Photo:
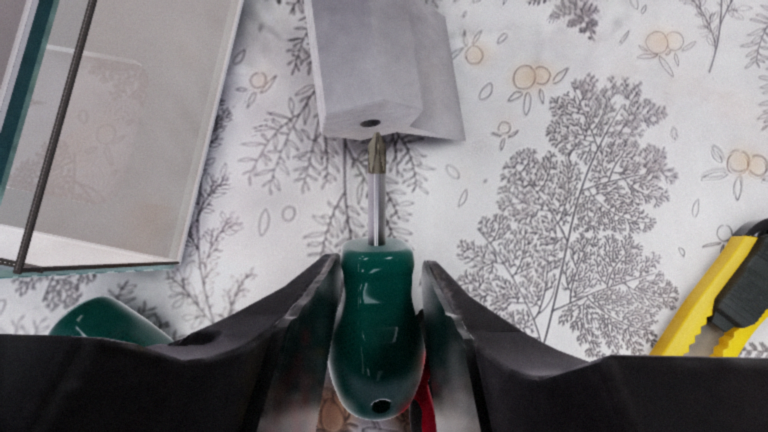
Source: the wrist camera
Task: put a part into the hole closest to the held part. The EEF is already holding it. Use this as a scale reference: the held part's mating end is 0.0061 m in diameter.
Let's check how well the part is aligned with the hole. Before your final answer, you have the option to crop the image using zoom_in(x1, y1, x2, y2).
zoom_in(310, 70, 470, 230)
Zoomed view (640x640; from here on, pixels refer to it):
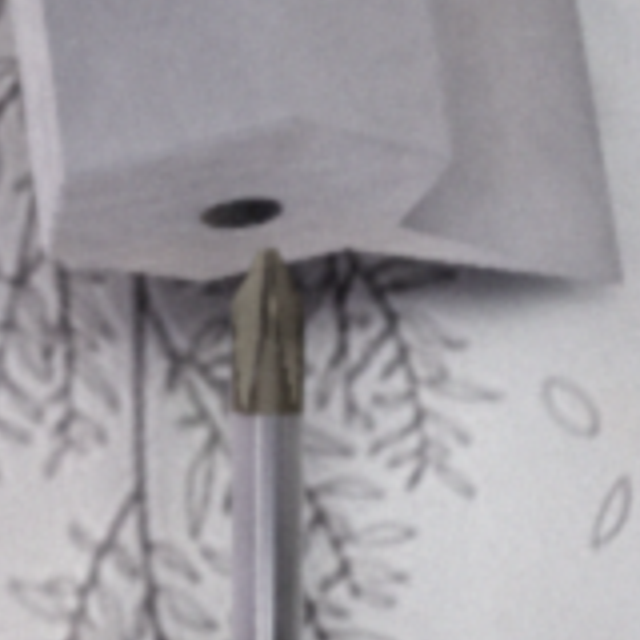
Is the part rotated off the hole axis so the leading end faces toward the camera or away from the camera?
Toward
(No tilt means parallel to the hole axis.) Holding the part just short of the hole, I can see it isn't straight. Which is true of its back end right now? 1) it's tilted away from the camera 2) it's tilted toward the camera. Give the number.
1
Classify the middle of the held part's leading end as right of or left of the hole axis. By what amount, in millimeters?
Right, 2 mm
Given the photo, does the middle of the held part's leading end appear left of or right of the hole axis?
Right
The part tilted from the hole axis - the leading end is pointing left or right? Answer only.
Right
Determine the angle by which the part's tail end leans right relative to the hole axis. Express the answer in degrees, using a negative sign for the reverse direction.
-8
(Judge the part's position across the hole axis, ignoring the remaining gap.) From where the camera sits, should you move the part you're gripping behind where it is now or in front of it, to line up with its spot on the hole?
Behind
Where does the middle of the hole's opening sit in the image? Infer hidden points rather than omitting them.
[241, 213]
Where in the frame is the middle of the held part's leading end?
[268, 249]
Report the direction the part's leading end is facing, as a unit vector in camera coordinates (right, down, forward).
[0.01, -0.98, -0.18]
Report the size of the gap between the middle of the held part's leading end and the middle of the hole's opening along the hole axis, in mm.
4 mm
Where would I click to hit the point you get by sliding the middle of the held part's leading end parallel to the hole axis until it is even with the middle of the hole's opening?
[260, 197]
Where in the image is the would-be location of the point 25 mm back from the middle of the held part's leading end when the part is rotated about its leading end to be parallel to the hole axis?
[311, 549]
